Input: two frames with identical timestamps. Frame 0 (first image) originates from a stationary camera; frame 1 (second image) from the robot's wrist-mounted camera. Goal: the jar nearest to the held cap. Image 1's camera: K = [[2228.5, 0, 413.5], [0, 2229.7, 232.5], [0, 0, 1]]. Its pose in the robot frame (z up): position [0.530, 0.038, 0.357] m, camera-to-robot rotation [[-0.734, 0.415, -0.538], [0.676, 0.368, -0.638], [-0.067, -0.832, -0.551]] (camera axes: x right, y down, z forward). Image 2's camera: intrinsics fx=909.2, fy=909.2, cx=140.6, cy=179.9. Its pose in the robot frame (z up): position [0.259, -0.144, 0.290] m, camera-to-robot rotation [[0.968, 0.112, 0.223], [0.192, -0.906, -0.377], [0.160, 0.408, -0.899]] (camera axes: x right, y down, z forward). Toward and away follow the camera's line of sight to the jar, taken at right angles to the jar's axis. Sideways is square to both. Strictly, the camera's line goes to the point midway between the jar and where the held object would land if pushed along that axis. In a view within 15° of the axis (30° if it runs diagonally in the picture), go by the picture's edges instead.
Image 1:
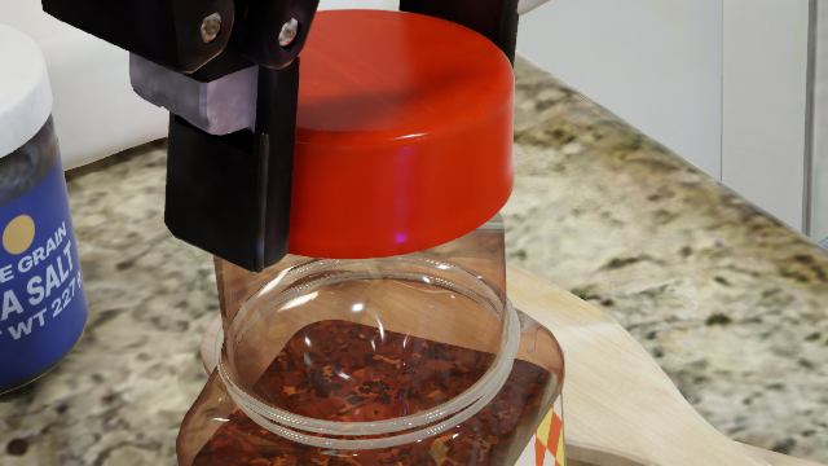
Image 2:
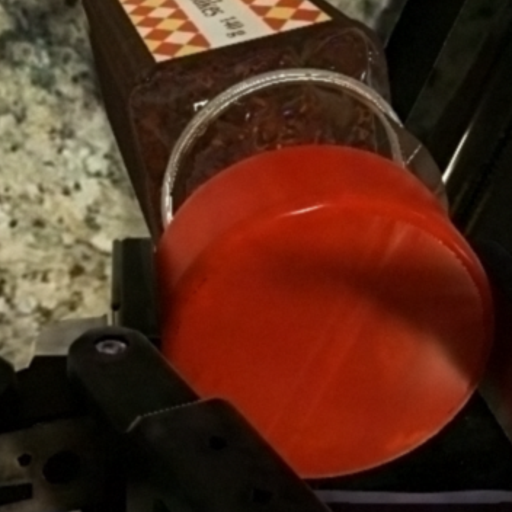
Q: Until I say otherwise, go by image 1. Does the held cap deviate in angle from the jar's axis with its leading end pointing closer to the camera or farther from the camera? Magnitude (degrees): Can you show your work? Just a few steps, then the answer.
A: If it were straight, the held cap would be seen about 58° from end-on
It's seen about 64° from end-on
Its rear end leans 64 - 58 = 6° farther from the camera, so its leading end points closer to the camera
=> Closer, 6°
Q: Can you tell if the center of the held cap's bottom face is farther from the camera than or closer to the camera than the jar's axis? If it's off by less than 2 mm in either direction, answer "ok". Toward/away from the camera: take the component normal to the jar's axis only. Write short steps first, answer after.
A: Image 1: leading end at (352, 183), jar at (358, 238)
Image 2: leading end at (301, 283), jar at (323, 239)
Let g be the gap along the axis, d the offset away from image 1's camera, and s the offset to the right in image 1
s ≈ -0.2 mm
In image 1 it looks 9.6 mm out along the axis: 0.83 g + 0.55 d = 9.6
In image 2 it looks -7.8 mm across the axis (right is positive): -1.0 d - 0.08 s = -7.8
Solving: g = 6.4 mm, d = 7.8 mm
=> Farther
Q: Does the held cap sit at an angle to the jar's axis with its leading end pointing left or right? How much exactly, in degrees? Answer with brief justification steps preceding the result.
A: Leading end at (352, 183)
20 mm back along its center line: (351, 77)
If it were straight, that would be at (342, 82)
The difference has a component of 9.7 px right
At about 5.93 px/mm, that's 9.7 / 5.93 = 1.6 mm
Its rear end leans asin(1.6 / 20) = 5° that way, so its leading end points left
=> Left, 5°
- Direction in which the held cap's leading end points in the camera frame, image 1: [-0.01, 0.89, 0.46]
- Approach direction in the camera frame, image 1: [0.07, 0.83, 0.55]
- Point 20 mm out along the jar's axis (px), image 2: (363, 294)
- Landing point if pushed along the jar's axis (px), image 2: (291, 266)
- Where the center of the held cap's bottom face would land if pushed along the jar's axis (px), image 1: (355, 213)
